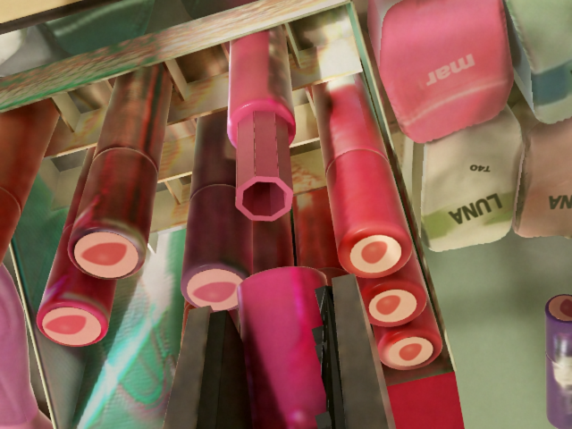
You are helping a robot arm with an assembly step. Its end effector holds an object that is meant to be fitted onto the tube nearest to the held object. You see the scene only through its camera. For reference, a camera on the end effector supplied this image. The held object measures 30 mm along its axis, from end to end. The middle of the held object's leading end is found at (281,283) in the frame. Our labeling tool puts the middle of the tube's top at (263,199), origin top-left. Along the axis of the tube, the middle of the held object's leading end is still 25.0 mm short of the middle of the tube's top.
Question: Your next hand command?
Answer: Swing the object's tail end 5° left and 23° toward the camera, pivoting on its leading end. Move the object 2.6 mm left. Then guide it straight on.
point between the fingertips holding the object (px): (286,335)
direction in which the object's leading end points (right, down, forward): [-0.14, -0.88, 0.45]
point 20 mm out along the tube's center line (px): (266,264)
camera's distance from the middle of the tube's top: 14.6 cm
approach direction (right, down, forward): [-0.05, -0.64, 0.77]
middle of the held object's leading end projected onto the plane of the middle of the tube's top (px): (276,199)
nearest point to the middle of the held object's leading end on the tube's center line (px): (267,283)
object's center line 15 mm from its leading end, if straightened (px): (285,346)
